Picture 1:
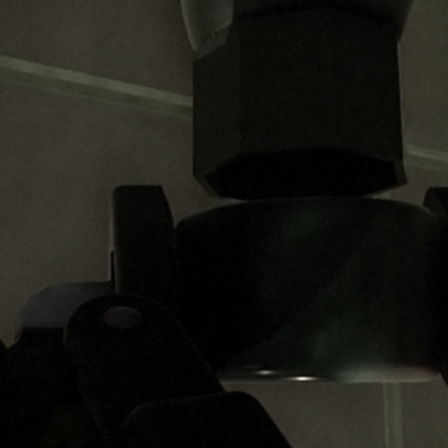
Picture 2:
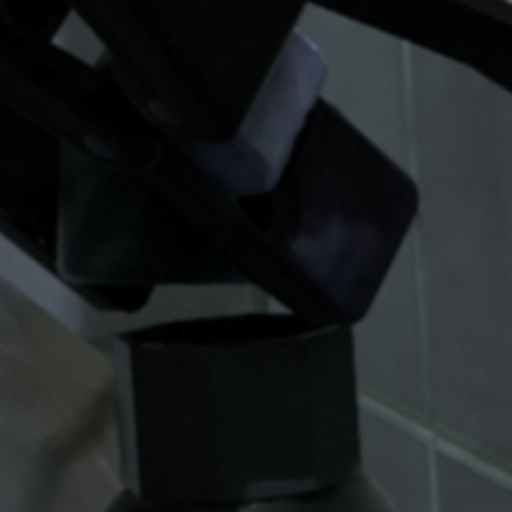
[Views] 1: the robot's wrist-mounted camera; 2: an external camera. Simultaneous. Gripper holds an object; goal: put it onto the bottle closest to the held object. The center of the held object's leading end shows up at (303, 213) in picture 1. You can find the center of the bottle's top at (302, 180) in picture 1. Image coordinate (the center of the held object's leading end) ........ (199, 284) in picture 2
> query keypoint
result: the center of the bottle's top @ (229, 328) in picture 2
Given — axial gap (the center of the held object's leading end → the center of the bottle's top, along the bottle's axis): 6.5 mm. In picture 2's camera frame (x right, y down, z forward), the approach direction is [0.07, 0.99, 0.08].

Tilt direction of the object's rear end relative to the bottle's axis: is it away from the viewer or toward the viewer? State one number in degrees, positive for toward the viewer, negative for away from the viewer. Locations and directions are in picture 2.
-5.5
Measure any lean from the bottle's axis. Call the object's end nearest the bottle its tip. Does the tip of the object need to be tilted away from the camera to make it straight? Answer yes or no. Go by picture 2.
yes
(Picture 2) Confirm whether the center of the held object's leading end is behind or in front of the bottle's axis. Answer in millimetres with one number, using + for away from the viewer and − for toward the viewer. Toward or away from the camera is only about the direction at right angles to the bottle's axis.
-4.3
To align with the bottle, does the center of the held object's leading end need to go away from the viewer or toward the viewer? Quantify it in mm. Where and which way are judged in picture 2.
4.3 mm away
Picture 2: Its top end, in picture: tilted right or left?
right
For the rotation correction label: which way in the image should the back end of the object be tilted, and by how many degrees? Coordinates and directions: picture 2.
Left, 4.9°
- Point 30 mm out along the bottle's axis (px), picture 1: (309, 387)
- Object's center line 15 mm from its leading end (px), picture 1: (306, 321)
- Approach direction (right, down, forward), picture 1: [0.02, -0.97, 0.24]
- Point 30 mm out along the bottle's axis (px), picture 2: (213, 97)
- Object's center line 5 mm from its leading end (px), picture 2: (200, 245)
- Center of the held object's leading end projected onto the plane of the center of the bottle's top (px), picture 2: (203, 334)
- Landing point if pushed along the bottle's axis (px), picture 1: (301, 169)
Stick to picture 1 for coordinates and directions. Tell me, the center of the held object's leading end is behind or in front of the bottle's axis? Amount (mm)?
5.5 mm in front
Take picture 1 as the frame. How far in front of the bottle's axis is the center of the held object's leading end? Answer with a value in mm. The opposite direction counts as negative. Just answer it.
5.5
